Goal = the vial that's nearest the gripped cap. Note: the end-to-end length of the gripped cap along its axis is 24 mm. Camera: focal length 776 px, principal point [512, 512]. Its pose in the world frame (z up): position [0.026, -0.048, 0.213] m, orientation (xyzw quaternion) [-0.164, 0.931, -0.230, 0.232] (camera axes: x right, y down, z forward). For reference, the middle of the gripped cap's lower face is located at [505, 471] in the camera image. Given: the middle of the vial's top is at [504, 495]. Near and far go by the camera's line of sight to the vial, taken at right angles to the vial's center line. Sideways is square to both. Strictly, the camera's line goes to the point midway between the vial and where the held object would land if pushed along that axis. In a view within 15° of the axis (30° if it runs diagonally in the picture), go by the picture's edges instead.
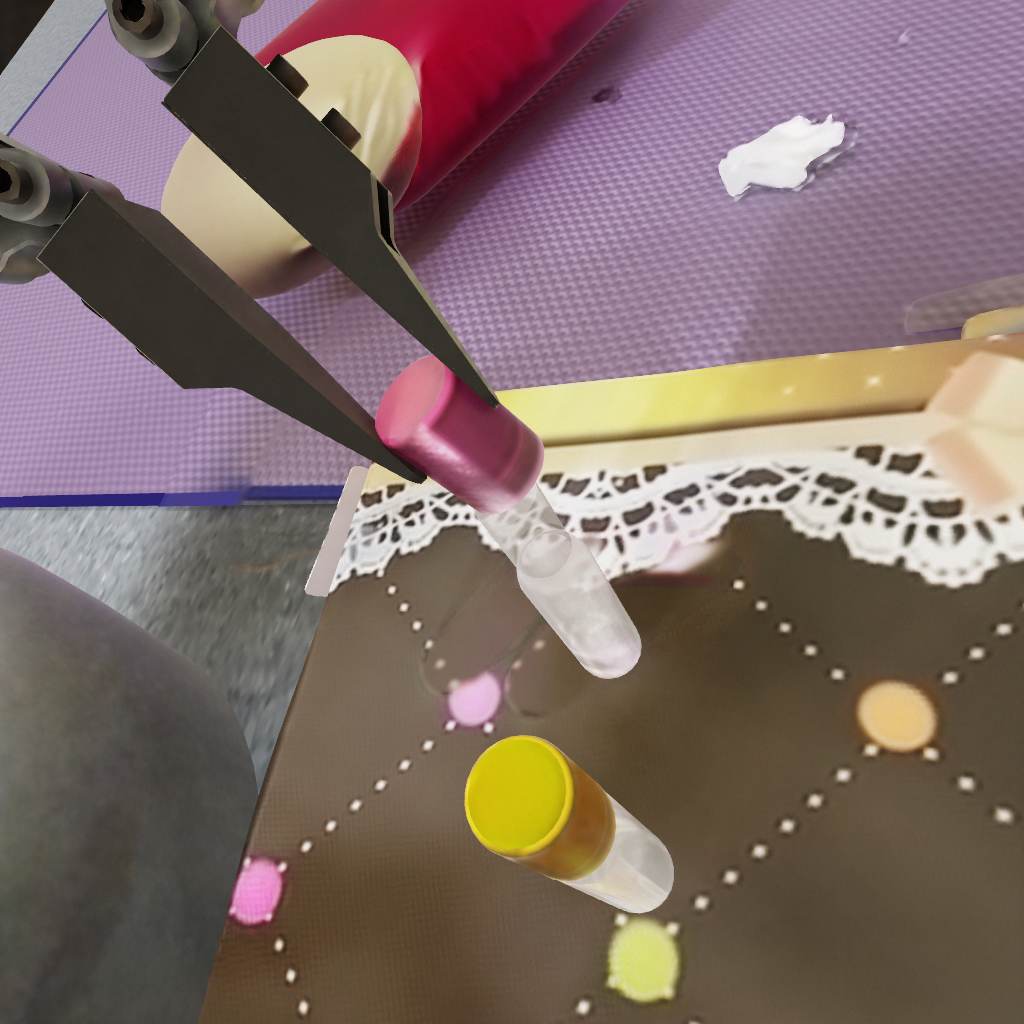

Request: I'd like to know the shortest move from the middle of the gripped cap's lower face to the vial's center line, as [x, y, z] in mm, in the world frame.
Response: [2.3, 1.5, 0.0]

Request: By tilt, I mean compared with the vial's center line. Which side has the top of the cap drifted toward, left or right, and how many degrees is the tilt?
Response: Left, 15°

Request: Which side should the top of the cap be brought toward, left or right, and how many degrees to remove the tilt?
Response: Right, 15°

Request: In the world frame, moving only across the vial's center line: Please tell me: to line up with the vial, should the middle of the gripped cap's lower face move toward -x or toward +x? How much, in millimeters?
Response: 2 mm +x

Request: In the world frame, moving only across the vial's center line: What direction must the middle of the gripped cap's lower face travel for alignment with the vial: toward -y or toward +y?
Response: +y

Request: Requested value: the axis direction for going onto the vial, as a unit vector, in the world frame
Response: [0.00, 0.00, -1.00]

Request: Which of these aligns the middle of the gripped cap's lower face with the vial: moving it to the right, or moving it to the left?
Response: Left

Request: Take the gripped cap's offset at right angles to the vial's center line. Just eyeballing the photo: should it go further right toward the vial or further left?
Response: It should go further left.

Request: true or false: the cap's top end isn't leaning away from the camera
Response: false

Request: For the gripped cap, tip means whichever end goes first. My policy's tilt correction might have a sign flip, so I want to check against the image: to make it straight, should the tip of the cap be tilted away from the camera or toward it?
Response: The tip should be tilted away from the camera.
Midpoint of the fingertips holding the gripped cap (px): [463, 446]
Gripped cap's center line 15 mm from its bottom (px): [447, 426]
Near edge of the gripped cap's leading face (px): [522, 499]
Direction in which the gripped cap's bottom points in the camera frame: [0.62, 0.46, 0.63]
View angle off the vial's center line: 39°
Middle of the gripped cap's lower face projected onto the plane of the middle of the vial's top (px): [518, 491]
